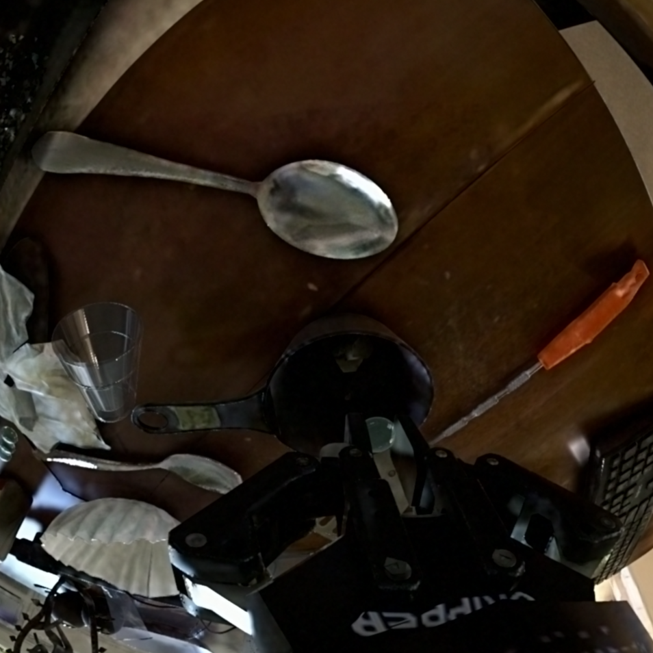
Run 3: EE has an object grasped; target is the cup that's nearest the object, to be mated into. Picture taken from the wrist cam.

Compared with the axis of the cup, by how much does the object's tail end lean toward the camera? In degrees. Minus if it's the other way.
3.5

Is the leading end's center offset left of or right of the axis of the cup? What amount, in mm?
10.5 mm right

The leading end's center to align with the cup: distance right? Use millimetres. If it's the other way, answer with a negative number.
-10.5

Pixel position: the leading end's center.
x=375, y=430

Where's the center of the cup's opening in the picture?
x=350, y=406

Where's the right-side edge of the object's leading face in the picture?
x=394, y=427

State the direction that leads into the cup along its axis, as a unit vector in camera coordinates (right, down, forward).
[-0.01, -0.60, 0.80]

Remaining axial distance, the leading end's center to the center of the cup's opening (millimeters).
21.6 mm

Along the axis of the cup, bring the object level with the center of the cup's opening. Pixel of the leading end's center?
x=370, y=401
